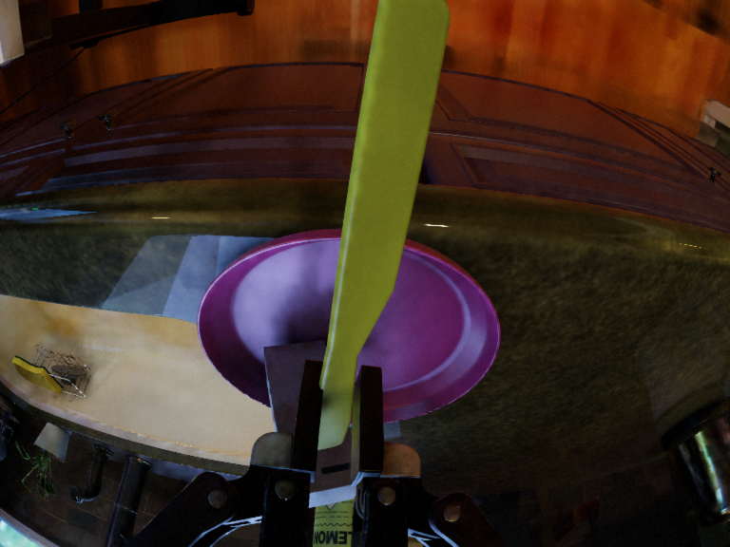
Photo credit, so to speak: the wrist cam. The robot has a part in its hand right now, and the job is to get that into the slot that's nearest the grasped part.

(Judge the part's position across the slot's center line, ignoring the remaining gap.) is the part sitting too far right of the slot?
no

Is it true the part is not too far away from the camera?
No
